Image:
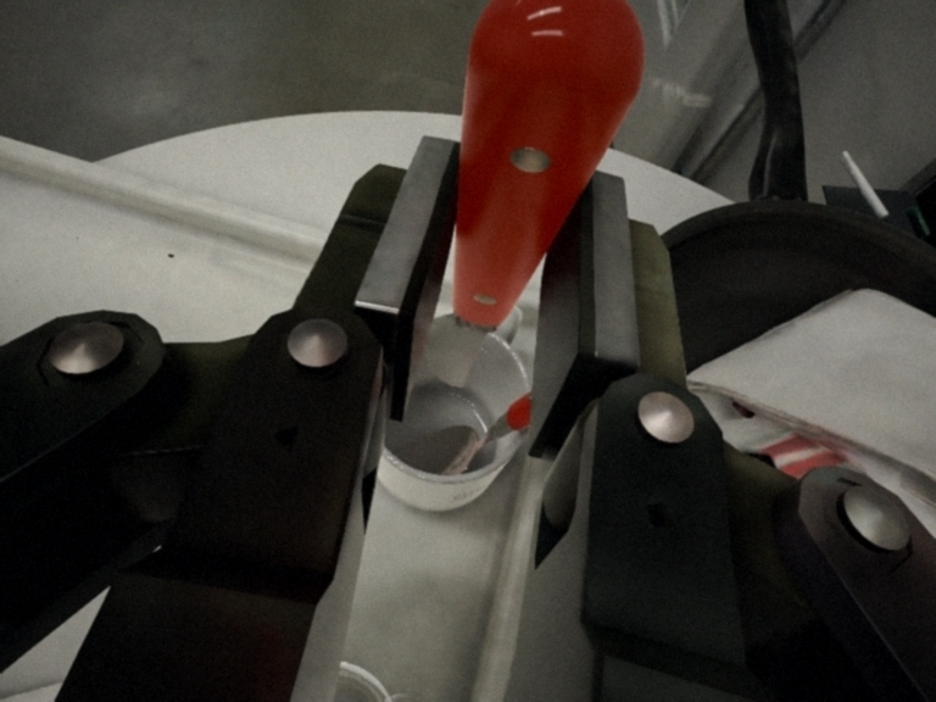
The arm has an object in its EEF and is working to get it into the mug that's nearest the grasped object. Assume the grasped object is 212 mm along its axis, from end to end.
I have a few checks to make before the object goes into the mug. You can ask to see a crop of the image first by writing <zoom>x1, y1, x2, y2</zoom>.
<zoom>280, 240, 550, 510</zoom>
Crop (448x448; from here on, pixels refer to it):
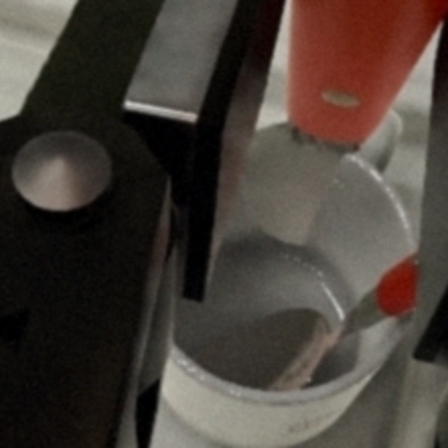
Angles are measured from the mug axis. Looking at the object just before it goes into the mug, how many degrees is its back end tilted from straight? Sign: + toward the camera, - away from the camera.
+11°
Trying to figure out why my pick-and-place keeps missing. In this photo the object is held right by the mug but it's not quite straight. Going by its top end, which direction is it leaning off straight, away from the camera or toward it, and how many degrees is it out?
Toward the camera, 11°
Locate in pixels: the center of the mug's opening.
(278, 257)
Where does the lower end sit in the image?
(284, 240)
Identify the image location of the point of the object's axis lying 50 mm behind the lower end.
(295, 203)
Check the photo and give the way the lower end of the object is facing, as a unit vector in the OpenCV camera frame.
[-0.07, 0.22, 0.97]
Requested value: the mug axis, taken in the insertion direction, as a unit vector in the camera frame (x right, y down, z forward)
[-0.10, 0.39, 0.92]
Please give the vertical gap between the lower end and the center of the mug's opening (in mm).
13 mm
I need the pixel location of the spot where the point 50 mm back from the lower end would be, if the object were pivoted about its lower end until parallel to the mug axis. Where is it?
(302, 163)
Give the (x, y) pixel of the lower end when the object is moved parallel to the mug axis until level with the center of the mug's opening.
(281, 255)
